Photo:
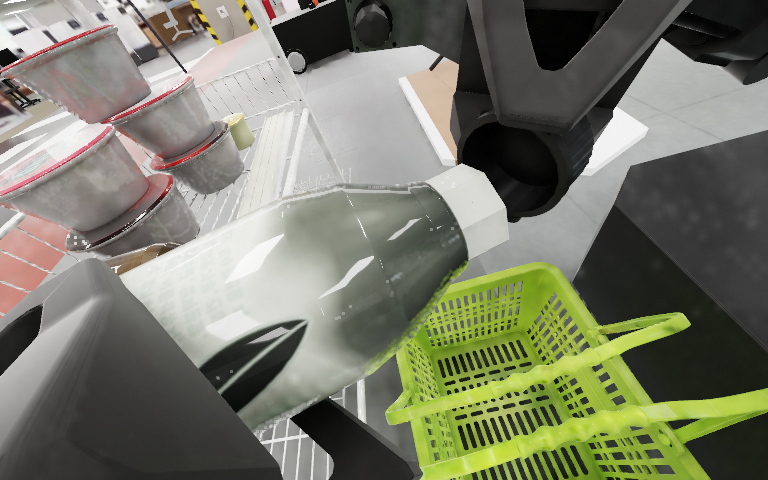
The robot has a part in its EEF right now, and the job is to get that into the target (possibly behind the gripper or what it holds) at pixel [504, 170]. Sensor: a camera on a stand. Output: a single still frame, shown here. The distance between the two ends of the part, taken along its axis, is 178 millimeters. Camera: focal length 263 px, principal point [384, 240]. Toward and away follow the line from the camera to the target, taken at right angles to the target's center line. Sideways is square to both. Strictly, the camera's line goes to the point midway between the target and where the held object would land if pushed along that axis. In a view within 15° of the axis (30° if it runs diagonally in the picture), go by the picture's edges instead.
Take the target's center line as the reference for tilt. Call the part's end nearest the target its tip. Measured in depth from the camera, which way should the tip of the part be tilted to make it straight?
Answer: Away from the camera

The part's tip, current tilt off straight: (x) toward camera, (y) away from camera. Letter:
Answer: x

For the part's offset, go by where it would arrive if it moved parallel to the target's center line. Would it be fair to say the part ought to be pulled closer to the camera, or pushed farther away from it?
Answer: pulled

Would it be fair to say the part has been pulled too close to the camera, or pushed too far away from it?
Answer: pushed

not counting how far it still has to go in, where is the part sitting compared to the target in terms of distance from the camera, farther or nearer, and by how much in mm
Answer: farther, 7.6 mm

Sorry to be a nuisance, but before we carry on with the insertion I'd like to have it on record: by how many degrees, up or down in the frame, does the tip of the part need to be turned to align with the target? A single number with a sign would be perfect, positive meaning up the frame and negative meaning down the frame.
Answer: +16.3°

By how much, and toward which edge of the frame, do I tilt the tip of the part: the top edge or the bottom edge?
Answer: 16.3° toward the top edge

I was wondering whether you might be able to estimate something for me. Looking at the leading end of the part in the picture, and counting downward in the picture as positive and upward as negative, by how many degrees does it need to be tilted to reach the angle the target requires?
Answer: -16.3°

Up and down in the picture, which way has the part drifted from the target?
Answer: Down

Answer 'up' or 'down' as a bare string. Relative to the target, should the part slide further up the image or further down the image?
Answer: up
